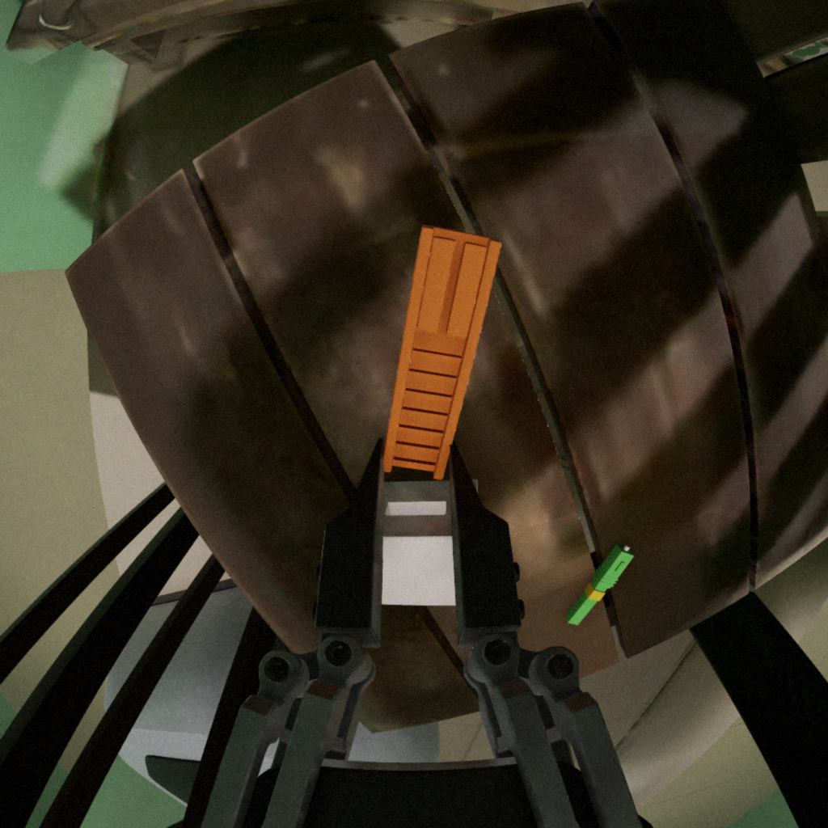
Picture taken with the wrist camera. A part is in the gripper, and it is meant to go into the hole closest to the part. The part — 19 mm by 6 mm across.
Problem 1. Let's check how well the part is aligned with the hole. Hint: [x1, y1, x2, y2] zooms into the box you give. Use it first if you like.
[240, 260, 530, 550]
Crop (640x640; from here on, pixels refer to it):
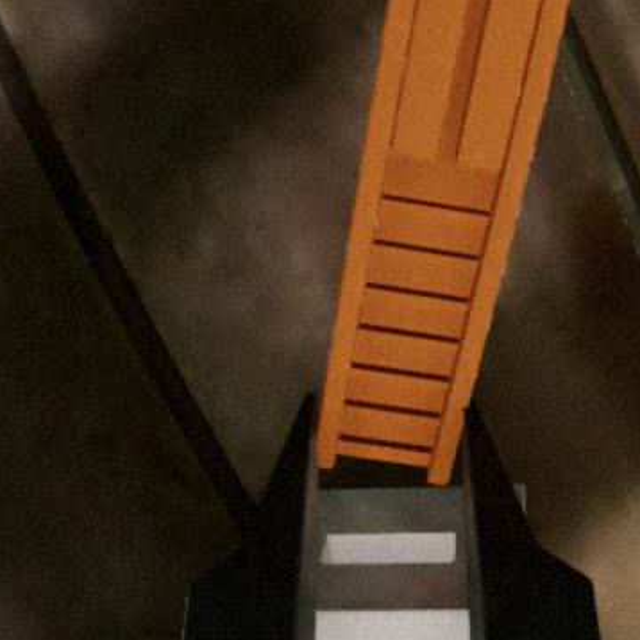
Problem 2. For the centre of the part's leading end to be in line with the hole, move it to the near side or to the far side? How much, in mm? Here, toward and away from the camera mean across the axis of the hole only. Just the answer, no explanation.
Near side, 2 mm
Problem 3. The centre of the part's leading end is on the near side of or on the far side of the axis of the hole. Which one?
Far side
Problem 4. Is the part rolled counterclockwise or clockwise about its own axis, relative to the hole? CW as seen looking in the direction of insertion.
Counterclockwise
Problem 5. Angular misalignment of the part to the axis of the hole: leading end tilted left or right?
Left
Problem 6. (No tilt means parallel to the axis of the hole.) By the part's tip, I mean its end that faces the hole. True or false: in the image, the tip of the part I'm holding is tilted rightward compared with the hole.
False
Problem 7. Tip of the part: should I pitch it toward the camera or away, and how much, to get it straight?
Toward, 5°
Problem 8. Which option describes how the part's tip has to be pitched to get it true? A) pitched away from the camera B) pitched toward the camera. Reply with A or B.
B
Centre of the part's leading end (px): x=380, y=464
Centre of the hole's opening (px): x=388, y=548
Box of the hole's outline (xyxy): [319, 532, 456, 563]
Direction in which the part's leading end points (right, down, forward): [-0.16, 0.84, 0.52]
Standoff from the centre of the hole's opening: 14 mm
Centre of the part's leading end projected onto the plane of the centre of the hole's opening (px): x=390, y=538
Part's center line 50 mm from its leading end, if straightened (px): x=334, y=115
